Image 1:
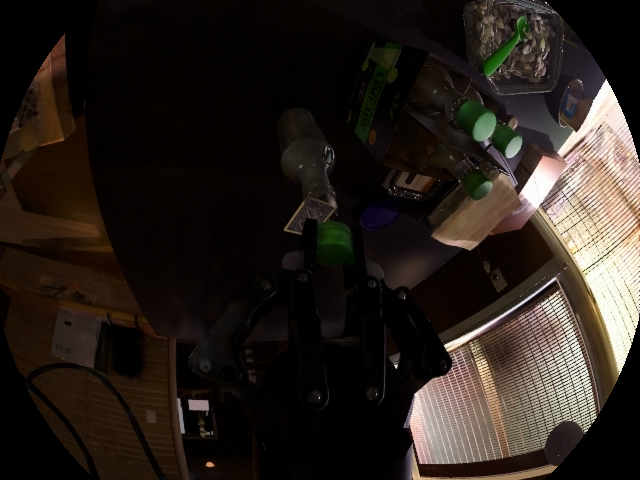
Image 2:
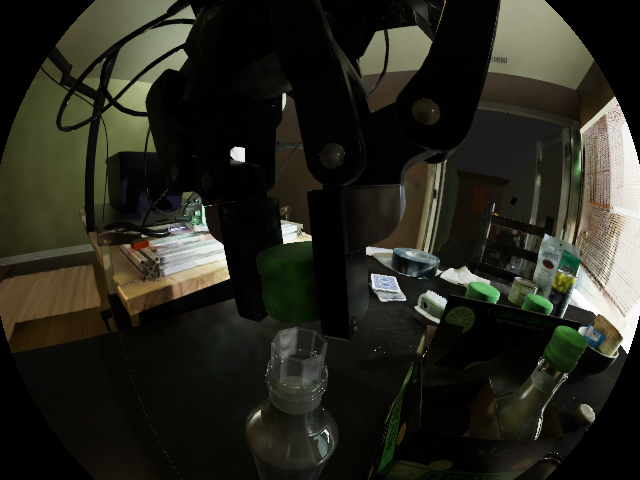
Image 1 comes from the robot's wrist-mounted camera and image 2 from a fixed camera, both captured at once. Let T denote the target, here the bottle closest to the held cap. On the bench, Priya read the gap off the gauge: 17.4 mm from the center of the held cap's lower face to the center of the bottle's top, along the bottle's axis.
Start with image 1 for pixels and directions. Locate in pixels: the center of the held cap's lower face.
(330, 233)
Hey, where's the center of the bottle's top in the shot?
(324, 214)
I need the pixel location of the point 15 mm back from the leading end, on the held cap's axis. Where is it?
(331, 252)
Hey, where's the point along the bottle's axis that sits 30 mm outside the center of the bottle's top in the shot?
(335, 248)
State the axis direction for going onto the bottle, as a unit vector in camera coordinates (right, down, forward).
[-0.21, -0.78, 0.59]
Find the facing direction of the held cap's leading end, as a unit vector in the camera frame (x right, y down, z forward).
[0.00, -0.80, 0.60]
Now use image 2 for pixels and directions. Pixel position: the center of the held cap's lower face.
(304, 302)
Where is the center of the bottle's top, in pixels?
(299, 343)
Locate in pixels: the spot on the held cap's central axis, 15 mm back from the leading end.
(299, 257)
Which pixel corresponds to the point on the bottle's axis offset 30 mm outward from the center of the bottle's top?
(307, 265)
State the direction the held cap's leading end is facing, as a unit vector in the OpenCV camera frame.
[0.08, 0.98, 0.20]
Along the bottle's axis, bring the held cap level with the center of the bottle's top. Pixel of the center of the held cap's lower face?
(300, 343)
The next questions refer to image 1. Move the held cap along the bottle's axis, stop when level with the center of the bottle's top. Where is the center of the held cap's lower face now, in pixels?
(325, 214)
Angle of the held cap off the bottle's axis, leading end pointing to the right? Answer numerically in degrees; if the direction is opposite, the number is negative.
11.5
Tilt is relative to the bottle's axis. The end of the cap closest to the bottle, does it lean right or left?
It leans right.
